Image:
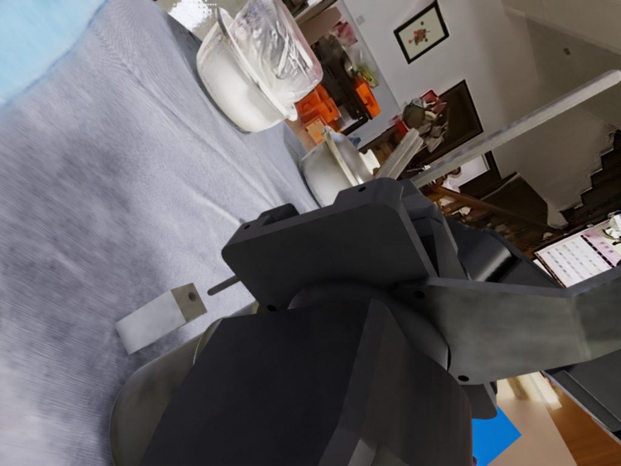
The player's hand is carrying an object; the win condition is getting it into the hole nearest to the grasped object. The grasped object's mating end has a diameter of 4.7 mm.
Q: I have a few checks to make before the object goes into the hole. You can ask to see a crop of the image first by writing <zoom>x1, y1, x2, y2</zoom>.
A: <zoom>170, 260, 270, 360</zoom>
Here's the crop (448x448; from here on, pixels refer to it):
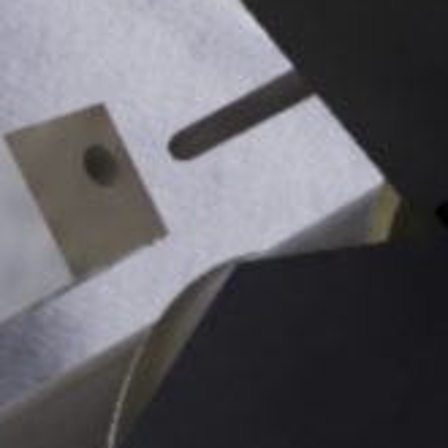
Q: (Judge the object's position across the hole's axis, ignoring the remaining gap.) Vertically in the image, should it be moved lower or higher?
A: Higher
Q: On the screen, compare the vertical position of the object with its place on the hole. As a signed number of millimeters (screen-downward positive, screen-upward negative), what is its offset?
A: +3.3 mm
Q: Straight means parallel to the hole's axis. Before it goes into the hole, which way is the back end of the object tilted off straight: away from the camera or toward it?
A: The back end is tilted 7° away from the camera.
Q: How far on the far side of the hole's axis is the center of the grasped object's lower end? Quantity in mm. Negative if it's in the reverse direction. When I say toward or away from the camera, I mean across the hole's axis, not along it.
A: 5.6
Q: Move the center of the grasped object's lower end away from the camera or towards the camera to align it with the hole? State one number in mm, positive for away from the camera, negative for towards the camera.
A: -5.6
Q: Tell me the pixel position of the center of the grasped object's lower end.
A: (174, 151)
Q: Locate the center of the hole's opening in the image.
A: (101, 166)
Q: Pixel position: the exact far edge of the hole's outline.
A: (114, 158)
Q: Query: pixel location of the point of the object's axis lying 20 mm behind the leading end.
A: (293, 87)
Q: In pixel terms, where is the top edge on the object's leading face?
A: (167, 136)
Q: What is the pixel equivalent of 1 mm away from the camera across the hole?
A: 4.8
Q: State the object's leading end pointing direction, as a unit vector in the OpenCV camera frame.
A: [-0.87, 0.47, 0.18]
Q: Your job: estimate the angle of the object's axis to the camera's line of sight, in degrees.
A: 61°
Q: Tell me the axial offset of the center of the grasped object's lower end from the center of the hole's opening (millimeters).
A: 7.3 mm
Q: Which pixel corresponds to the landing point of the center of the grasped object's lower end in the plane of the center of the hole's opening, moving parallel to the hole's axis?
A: (136, 173)
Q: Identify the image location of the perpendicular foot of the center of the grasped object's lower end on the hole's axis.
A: (140, 143)
